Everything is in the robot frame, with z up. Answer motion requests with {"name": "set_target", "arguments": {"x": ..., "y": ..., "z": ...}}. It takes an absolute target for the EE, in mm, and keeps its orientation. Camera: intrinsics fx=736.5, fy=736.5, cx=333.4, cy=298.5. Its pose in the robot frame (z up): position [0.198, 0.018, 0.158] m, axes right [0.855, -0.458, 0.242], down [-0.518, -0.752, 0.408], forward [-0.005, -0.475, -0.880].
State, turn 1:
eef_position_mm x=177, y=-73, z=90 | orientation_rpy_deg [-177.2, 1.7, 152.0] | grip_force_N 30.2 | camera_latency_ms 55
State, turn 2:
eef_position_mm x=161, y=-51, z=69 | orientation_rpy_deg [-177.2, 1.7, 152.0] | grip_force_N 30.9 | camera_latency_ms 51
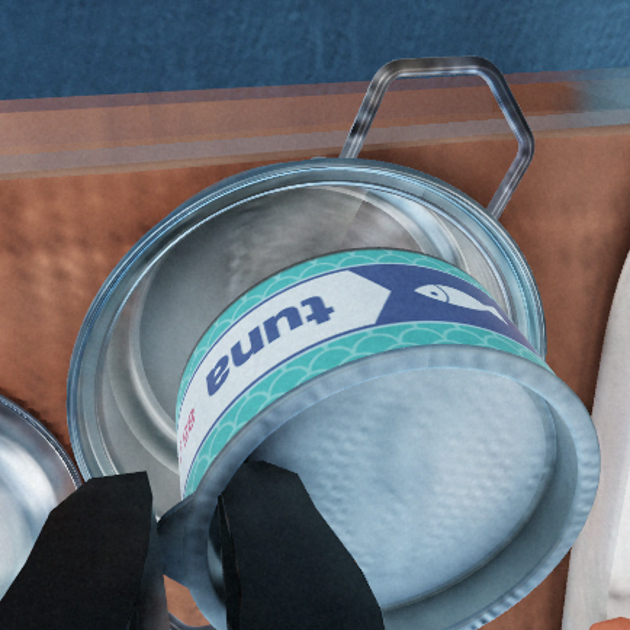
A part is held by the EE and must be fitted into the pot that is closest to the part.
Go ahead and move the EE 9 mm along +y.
{"name": "set_target", "arguments": {"x": 161, "y": -42, "z": 69}}
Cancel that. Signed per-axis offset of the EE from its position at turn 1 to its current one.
x=-16, y=22, z=-21
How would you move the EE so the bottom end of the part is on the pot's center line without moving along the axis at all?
{"name": "set_target", "arguments": {"x": 156, "y": -57, "z": 69}}
